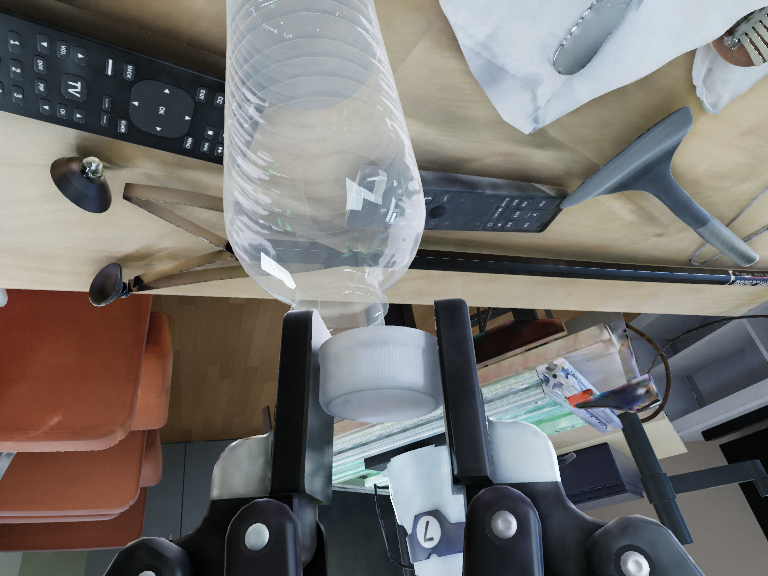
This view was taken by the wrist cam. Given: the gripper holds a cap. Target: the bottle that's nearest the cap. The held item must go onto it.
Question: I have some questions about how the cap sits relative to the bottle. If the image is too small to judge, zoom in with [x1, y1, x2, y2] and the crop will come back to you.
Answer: [230, 100, 570, 440]
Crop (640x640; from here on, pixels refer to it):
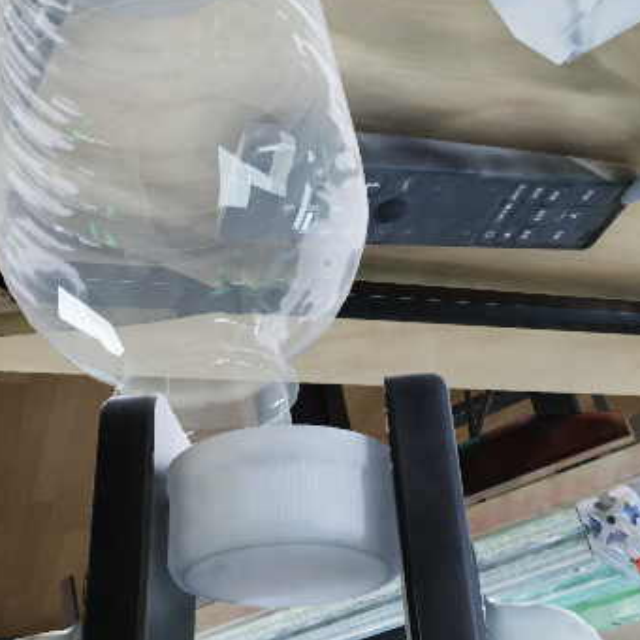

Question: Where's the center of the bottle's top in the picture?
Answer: [206, 406]

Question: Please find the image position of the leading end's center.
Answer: [285, 476]

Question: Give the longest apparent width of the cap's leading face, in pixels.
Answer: 239 px

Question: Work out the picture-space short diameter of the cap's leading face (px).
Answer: 96 px

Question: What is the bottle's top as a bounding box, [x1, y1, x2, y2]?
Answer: [110, 355, 299, 450]

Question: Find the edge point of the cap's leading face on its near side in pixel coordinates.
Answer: [282, 423]

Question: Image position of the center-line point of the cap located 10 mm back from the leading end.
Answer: [288, 558]

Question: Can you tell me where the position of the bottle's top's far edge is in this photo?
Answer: [215, 448]

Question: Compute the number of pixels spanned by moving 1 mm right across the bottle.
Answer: 6.9

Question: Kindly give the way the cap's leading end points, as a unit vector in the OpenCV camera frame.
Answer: [-0.03, -0.86, 0.51]

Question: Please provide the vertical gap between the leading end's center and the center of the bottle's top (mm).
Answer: 20.5 mm

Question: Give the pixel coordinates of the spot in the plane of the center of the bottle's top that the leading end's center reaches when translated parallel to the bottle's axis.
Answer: [261, 334]

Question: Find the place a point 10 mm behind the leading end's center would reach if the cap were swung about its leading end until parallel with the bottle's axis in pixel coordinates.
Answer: [298, 556]

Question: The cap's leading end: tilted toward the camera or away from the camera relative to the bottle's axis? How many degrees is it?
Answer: toward, 1°

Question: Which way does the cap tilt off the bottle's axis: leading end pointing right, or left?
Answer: right

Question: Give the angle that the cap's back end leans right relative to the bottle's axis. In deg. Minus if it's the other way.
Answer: -7

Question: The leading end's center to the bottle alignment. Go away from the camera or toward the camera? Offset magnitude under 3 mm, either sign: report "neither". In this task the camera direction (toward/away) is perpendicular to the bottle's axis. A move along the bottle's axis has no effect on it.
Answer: away

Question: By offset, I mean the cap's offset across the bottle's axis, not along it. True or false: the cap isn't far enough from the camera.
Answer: True
